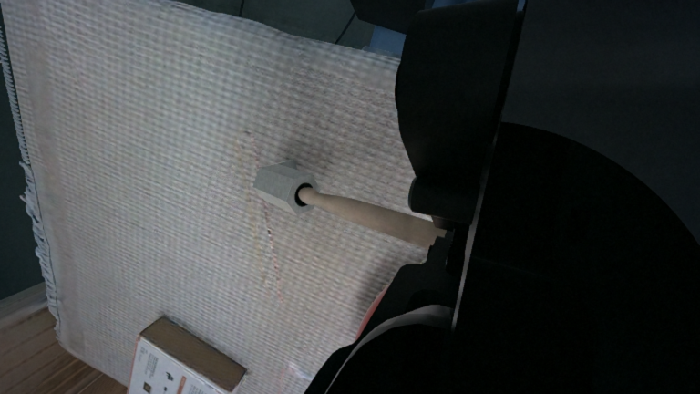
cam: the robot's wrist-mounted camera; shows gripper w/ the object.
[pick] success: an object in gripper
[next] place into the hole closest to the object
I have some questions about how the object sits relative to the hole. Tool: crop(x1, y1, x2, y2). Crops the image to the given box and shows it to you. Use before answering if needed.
crop(260, 140, 360, 240)
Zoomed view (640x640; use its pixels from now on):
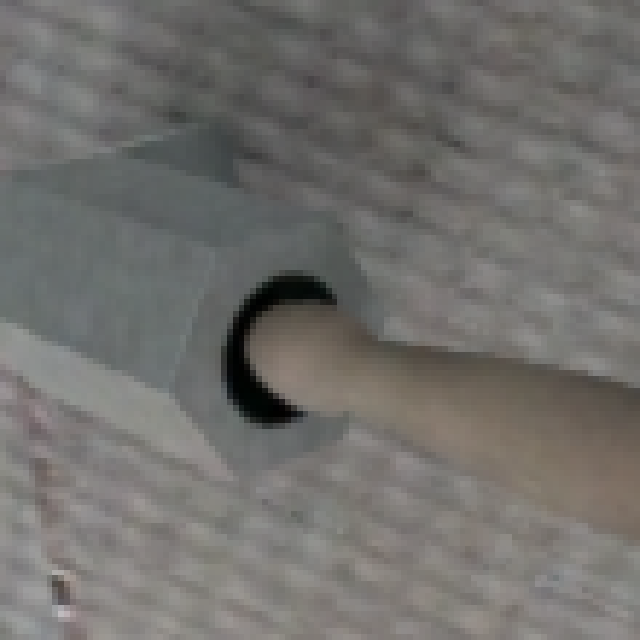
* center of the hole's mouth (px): x=285, y=350
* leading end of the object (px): x=260, y=337
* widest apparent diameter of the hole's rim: 146 px
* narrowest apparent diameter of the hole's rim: 107 px
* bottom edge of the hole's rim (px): x=258, y=419
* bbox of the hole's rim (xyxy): [226, 278, 340, 421]
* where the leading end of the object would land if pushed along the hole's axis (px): x=256, y=335

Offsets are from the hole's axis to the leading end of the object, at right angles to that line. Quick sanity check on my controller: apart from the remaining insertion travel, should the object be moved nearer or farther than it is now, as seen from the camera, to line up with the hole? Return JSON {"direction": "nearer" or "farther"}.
{"direction": "farther"}

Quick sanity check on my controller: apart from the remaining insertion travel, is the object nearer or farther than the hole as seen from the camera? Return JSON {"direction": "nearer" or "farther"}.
{"direction": "nearer"}

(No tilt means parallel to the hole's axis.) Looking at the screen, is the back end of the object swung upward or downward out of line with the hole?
upward

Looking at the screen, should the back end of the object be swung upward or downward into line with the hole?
downward

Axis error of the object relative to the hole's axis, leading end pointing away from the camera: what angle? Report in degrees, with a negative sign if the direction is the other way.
-1
